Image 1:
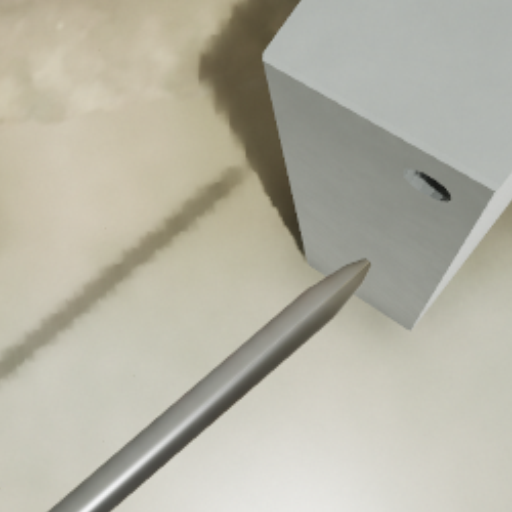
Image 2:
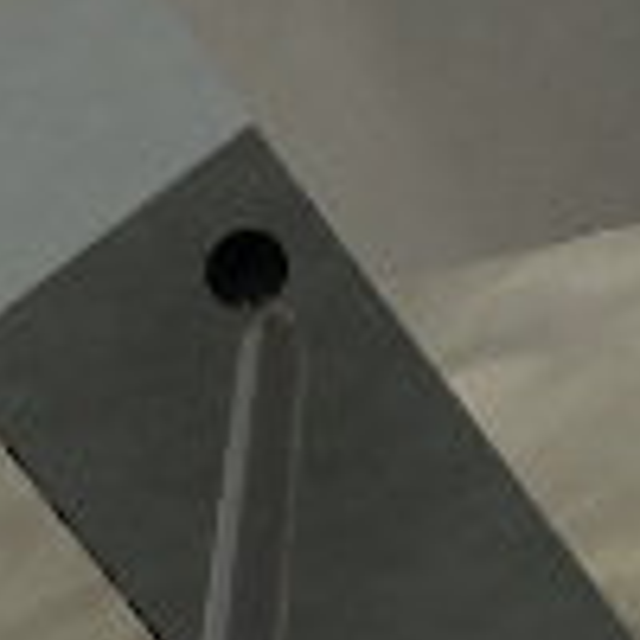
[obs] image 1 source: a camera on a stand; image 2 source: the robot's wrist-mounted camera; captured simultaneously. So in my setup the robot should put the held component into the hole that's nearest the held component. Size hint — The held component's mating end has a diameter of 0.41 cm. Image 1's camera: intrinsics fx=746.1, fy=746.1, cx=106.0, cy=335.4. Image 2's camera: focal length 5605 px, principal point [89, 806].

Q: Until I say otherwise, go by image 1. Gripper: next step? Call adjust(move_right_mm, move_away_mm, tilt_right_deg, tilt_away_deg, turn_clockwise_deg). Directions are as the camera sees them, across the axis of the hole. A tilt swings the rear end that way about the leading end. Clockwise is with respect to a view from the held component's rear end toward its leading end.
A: adjust(0.1, 0.0, 12, 8, 0)
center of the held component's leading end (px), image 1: [367, 262]
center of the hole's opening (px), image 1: [426, 185]
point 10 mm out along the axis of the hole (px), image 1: [364, 267]
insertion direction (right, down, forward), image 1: [0.59, -0.81, -0.08]
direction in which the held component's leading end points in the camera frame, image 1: [0.76, -0.65, 0.01]
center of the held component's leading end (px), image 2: [277, 316]
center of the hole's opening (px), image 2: [247, 270]
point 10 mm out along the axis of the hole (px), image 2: [280, 319]
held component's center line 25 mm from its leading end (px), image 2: [262, 447]
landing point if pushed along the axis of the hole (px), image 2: [245, 270]
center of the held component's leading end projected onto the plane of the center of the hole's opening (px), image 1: [426, 184]

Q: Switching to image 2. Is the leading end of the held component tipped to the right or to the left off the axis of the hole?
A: right

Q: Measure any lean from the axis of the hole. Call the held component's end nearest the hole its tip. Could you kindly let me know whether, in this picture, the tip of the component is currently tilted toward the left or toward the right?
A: The tip is tilted toward the right.

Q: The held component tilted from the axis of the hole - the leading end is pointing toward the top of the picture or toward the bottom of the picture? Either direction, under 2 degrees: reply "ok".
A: ok
